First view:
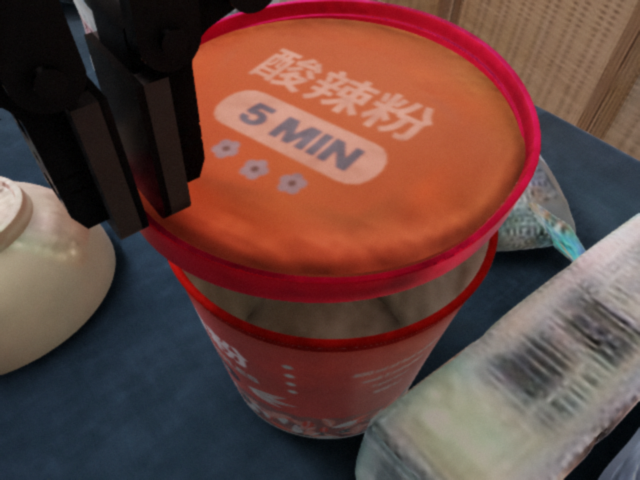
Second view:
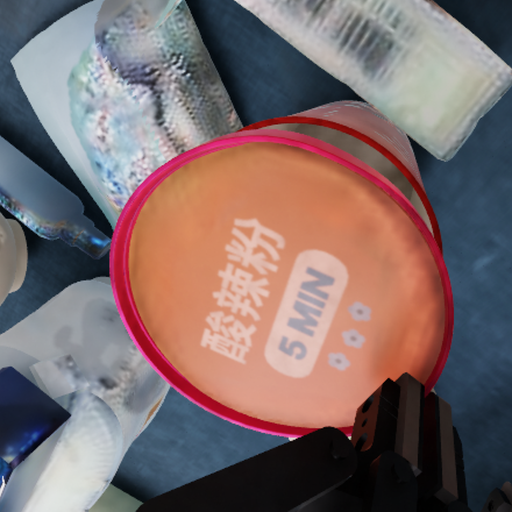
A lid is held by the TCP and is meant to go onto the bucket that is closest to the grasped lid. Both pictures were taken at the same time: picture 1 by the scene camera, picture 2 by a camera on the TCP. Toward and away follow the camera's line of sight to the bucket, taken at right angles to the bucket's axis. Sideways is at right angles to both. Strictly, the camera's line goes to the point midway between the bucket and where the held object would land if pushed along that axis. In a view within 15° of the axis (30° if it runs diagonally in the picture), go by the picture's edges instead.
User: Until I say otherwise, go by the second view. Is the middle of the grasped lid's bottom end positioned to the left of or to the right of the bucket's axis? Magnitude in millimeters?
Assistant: left, 0.9 mm
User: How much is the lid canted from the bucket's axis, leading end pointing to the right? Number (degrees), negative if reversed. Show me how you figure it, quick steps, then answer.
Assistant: Leading end at (281, 287)
10 mm back along its center line: (273, 302)
If it were straight, that would be at (273, 302)
The difference has a component of 0.1 px to the right
At about 2.84 px/mm, that's 0.1 / 2.84 = 0.0 mm
Its back end leans asin(0.0 / 10) = 0° that way
Answer: 0
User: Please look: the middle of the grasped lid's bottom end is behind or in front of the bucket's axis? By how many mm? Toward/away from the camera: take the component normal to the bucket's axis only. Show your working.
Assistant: The second view: leading end at (281, 287), bucket at (304, 251)
The first view: leading end at (322, 140), bucket at (329, 200)
Let g be the gap along the axis, d the offset away from the second view's camera, and s the offset to the right in the second view
s ≈ -0.9 mm
In the second view it looks 15.7 mm out along the axis: 0.52 g + 0.85 d = 15.7
In the first view it looks -3.1 mm across the axis (right is positive): -0.76 d - 0.65 s = -3.1
Solving: g = 22.3 mm, d = 4.8 mm
Answer: behind, 4.8 mm
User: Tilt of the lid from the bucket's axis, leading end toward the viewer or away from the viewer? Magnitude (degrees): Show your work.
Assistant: If it were straight, the lid would be seen about 37° from end-on
It's seen about 35° from end-on
Its back end leans 37 - 35 = 2° toward the viewer, so its leading end points away from the viewer
Answer: away, 2 degrees
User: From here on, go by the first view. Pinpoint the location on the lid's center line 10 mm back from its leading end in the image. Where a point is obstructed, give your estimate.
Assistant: (323, 113)
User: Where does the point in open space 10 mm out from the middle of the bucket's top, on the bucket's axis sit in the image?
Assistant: (330, 178)
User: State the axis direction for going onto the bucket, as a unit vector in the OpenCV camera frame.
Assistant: [-0.01, 0.65, 0.76]
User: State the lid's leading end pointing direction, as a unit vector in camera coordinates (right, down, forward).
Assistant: [-0.03, 0.63, 0.77]
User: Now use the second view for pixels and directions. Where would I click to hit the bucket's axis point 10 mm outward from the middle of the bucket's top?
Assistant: (297, 263)
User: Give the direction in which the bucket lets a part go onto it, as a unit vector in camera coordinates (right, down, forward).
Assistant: [0.25, -0.32, 0.91]
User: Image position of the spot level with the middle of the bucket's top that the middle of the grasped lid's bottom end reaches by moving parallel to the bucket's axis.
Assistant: (297, 259)
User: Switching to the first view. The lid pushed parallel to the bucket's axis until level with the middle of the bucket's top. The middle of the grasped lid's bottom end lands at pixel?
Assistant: (321, 192)
